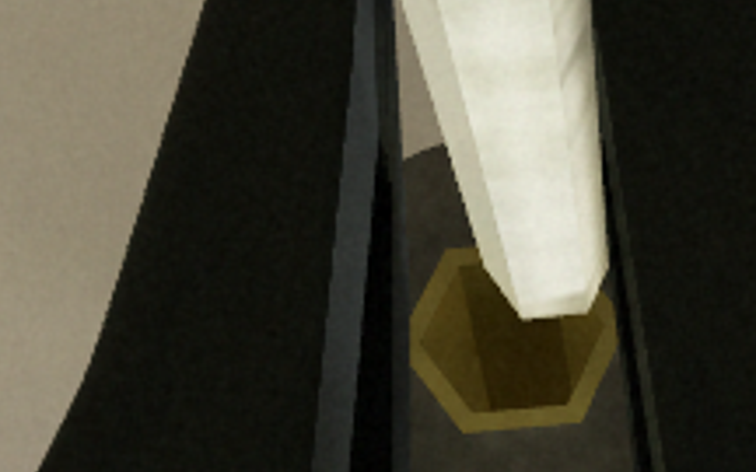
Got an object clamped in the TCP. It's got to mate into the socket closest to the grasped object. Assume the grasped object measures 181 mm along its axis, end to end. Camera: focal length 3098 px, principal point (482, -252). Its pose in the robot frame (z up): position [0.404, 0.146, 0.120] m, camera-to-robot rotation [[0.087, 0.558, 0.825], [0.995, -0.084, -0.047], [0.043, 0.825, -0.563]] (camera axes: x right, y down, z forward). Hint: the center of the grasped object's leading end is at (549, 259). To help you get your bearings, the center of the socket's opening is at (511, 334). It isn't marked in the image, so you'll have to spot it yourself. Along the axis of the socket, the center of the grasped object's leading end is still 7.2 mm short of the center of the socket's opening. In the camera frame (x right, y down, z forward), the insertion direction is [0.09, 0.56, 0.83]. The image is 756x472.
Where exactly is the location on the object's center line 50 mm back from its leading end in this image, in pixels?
(525, 117)

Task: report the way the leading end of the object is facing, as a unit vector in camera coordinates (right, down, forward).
[0.05, 0.32, 0.95]

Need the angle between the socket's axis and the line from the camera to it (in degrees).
24 deg

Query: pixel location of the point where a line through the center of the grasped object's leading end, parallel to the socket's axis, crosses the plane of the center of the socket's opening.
(555, 299)

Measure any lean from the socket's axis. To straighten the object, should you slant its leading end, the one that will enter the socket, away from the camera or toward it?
toward

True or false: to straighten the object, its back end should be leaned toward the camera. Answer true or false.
false

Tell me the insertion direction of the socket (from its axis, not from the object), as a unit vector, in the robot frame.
[1.00, 0.00, 0.00]

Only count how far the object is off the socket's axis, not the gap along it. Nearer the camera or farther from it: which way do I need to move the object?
Nearer the camera.

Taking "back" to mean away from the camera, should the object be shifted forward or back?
forward

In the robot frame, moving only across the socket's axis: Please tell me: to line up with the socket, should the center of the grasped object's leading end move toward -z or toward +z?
+z

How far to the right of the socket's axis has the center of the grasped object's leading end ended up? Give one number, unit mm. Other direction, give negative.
4

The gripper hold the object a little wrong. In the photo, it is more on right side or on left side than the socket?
Right side

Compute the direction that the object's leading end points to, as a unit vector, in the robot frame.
[0.96, -0.02, -0.27]

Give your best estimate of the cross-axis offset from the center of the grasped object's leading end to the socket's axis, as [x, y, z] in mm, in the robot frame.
[0.0, -3.4, 2.5]

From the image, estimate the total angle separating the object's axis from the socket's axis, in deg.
16 deg
